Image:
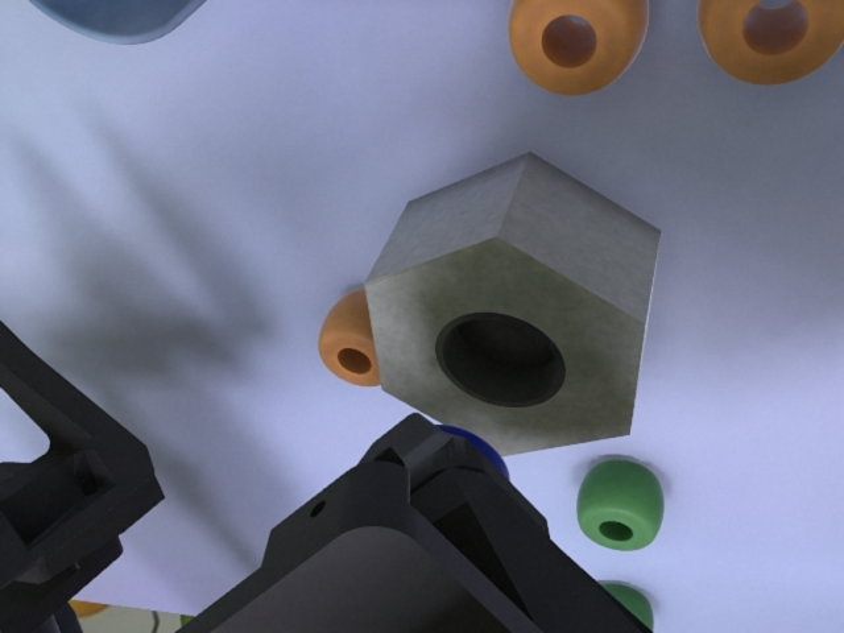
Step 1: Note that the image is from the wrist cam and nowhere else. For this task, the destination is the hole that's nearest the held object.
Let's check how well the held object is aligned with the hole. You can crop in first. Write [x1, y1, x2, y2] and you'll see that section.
[320, 290, 560, 530]
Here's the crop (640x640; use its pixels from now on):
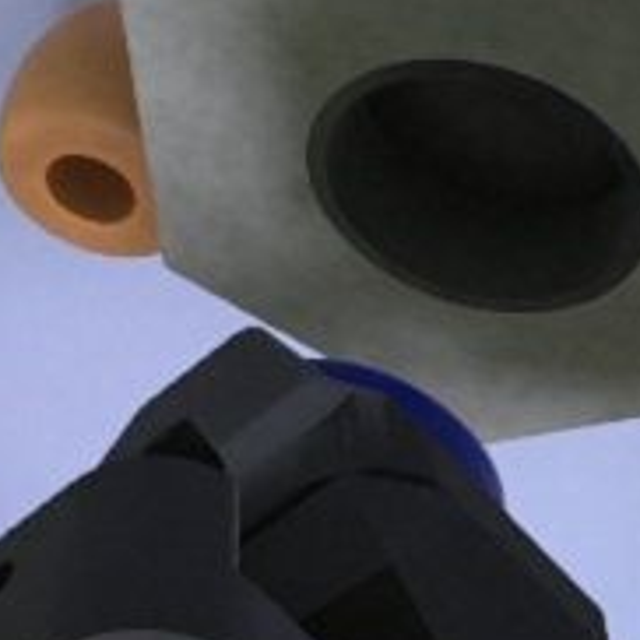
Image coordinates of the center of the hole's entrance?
(476,192)
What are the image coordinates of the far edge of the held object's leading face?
(362,510)
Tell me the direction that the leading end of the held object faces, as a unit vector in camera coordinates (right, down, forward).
[0.45, -0.65, 0.61]
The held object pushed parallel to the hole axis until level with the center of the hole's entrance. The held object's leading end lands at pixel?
(451,238)
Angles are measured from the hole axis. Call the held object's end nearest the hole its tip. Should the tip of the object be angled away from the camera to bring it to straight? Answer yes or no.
yes
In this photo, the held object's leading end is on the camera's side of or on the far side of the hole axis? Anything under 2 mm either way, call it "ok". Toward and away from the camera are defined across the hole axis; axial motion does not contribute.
far side
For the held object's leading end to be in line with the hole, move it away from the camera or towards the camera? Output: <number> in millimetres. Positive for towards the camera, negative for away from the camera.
+7.5
